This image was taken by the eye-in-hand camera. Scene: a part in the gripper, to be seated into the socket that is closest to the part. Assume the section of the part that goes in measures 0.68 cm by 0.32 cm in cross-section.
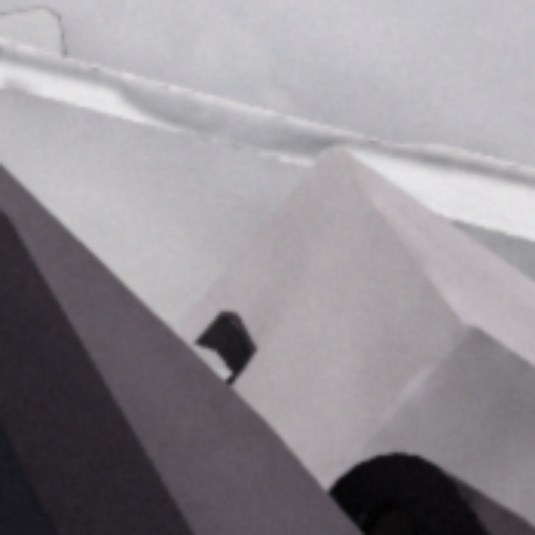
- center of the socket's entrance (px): (197, 380)
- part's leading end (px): (209, 377)
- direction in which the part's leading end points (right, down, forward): [0.68, 0.26, 0.69]
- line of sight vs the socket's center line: 59 deg
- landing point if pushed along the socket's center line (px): (234, 393)

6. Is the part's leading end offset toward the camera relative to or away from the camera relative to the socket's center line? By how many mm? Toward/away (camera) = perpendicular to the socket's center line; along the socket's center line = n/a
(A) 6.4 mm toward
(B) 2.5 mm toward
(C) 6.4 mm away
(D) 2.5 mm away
A

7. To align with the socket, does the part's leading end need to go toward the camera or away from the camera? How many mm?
away, 6.4 mm

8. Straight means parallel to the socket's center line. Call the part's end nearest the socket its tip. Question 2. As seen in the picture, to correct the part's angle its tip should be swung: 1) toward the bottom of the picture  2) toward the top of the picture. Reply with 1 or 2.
1

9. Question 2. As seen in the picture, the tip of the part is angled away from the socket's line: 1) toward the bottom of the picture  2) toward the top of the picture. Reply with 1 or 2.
2

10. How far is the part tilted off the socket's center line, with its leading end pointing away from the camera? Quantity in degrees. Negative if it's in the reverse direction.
22

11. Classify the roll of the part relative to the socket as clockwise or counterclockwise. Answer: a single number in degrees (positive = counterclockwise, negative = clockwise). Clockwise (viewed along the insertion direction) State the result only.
-2
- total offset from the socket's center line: 6.5 mm
